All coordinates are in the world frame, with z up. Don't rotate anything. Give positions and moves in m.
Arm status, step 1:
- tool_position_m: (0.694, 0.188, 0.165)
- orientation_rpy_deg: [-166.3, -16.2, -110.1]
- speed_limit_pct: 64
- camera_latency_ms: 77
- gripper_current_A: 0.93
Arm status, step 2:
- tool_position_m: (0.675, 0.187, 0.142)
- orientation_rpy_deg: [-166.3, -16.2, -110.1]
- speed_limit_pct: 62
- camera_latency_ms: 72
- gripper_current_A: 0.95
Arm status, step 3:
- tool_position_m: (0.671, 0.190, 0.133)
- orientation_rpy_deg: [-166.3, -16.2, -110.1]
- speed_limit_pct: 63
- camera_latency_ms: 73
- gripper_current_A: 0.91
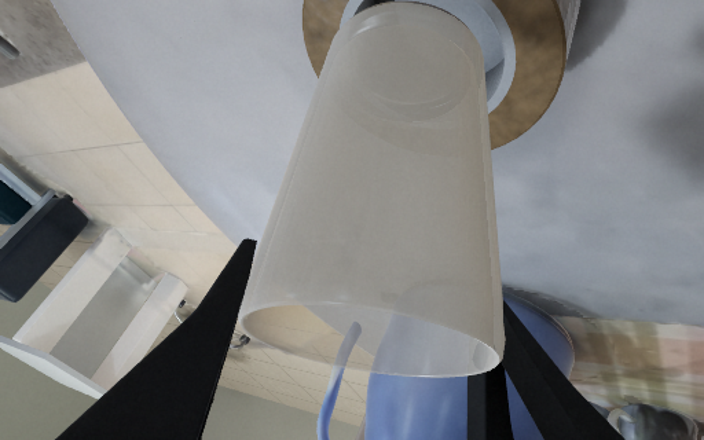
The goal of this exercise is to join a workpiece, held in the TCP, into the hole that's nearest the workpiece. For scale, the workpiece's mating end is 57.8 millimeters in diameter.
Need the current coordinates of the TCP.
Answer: (0.671, 0.190, 0.133)
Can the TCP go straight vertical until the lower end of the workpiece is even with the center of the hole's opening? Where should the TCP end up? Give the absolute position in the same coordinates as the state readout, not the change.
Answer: (0.671, 0.190, 0.124)
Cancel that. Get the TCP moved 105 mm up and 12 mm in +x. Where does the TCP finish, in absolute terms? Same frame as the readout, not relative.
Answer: (0.683, 0.190, 0.238)
